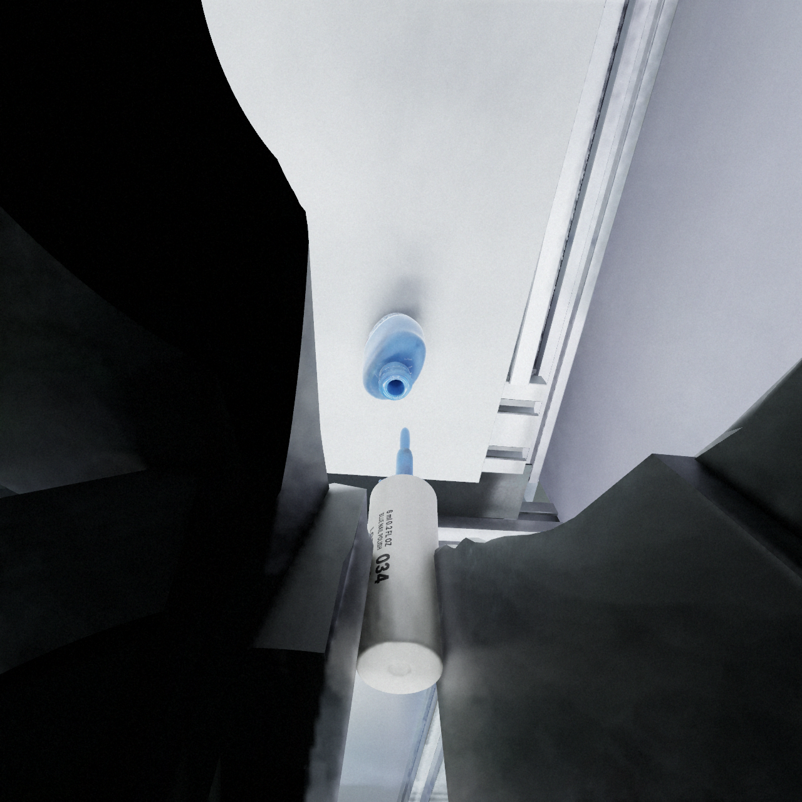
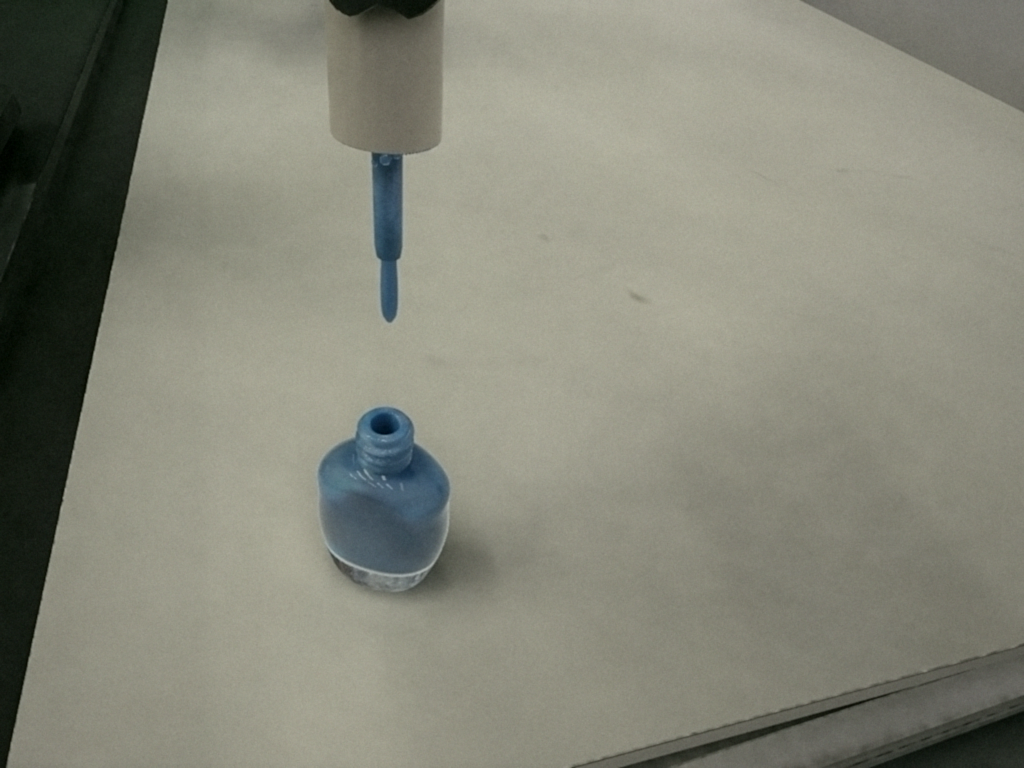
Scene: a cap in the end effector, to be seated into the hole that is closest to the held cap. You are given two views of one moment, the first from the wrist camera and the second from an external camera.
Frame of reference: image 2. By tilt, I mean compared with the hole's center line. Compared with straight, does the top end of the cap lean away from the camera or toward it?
away

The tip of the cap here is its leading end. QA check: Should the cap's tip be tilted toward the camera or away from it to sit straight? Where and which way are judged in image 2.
The tip should be tilted 3.4° away from the camera.

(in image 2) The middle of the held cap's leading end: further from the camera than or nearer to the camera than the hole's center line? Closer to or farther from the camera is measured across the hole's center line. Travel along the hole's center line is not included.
nearer

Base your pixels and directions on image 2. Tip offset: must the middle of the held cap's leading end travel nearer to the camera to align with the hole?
no

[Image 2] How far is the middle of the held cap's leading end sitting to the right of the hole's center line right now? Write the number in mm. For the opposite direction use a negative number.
0.6

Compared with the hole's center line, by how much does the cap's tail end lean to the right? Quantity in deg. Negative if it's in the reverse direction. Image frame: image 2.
-1.5

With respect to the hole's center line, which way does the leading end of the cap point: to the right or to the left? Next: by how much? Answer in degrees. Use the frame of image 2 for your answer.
right, 1.5 deg
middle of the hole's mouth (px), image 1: (395, 387)
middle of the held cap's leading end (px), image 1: (405, 429)
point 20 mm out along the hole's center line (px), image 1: (397, 414)
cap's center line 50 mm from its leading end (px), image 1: (402, 547)
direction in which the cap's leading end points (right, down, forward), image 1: [0.02, -0.47, 0.88]
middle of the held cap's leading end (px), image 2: (389, 320)
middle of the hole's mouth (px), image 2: (385, 423)
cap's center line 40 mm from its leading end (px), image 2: (386, 93)
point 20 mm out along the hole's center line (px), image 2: (386, 353)
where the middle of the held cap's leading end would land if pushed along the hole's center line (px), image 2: (387, 429)
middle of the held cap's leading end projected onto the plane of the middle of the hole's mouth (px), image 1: (400, 387)

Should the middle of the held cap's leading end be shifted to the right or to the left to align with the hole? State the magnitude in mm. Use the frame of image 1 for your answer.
left, 1.9 mm

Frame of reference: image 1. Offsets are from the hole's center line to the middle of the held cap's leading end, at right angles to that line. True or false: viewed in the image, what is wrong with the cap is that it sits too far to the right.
True
